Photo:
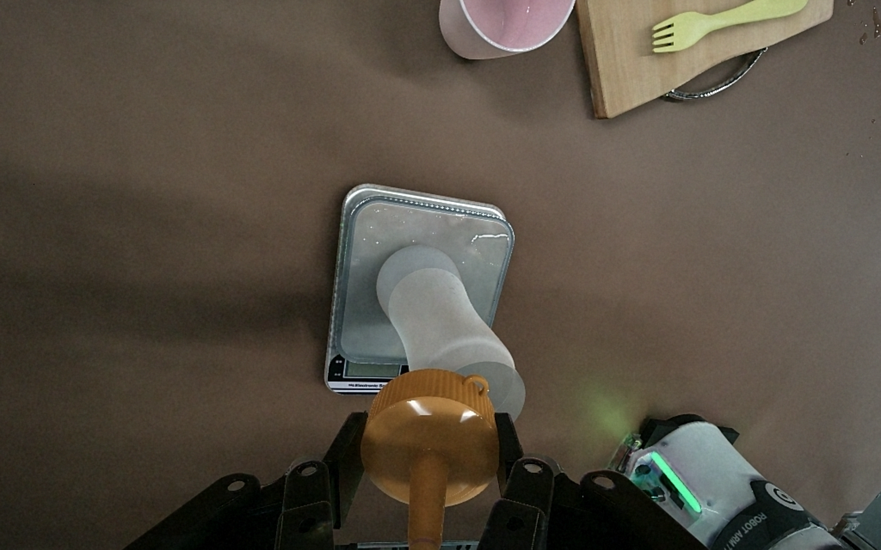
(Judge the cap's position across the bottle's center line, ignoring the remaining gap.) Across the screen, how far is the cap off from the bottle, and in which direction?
21.0 mm to the left

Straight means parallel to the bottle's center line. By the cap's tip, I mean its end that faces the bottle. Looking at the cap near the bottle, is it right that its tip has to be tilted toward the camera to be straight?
Yes

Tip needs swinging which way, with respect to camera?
Toward the camera.

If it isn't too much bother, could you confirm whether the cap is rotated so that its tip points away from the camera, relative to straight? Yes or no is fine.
Yes

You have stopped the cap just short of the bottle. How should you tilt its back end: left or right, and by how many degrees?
Right, 13.4°

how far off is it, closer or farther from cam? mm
closer, 8.6 mm

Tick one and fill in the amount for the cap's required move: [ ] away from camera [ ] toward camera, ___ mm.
Away from camera, 8.6 mm

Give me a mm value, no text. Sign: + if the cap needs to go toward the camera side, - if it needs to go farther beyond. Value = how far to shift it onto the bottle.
-8.6
